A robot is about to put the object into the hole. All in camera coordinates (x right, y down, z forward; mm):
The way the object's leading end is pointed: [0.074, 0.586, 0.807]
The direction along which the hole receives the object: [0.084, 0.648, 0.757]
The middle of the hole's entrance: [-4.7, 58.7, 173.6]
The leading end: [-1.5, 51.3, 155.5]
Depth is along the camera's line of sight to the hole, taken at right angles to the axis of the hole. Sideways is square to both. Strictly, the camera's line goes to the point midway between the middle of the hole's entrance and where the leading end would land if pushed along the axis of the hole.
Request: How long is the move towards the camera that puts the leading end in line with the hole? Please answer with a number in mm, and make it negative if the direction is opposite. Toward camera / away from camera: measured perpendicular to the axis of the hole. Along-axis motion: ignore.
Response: -7.1
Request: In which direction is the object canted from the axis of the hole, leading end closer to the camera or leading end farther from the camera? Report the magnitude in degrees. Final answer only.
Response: 5 degrees farther
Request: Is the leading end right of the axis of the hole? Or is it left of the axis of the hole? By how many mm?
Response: 3.1 mm right
